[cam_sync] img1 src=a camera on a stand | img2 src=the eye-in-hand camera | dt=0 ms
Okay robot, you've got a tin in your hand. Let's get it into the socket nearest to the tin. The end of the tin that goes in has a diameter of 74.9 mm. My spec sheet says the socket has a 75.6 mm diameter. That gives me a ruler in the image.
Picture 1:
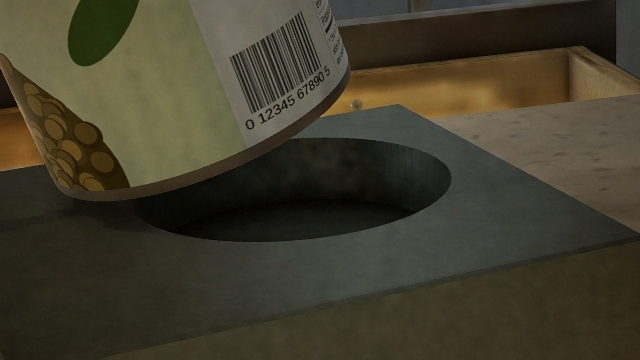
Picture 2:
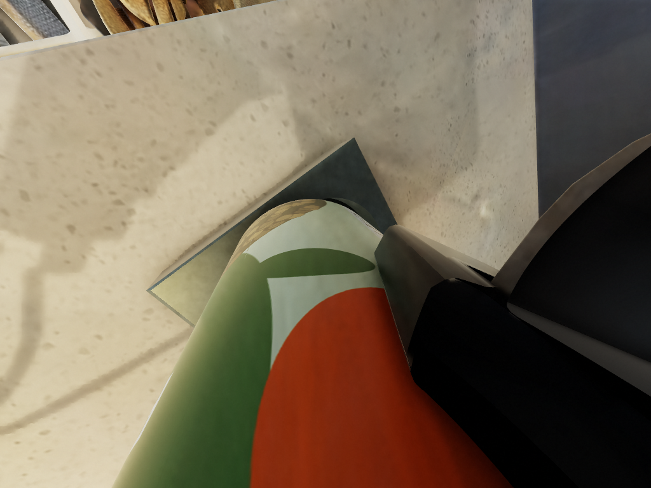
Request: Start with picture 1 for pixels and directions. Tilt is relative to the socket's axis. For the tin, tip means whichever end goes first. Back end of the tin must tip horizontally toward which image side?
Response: Right
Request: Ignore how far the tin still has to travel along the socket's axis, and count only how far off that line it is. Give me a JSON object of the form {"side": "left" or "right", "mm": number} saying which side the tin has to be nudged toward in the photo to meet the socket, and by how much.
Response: {"side": "right", "mm": 19}
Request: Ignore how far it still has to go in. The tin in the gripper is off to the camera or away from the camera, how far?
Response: Away from the camera, 7 mm.
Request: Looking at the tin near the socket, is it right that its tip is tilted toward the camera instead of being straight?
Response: No
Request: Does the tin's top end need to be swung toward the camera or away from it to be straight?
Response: The top end needs to be swung away from the camera.
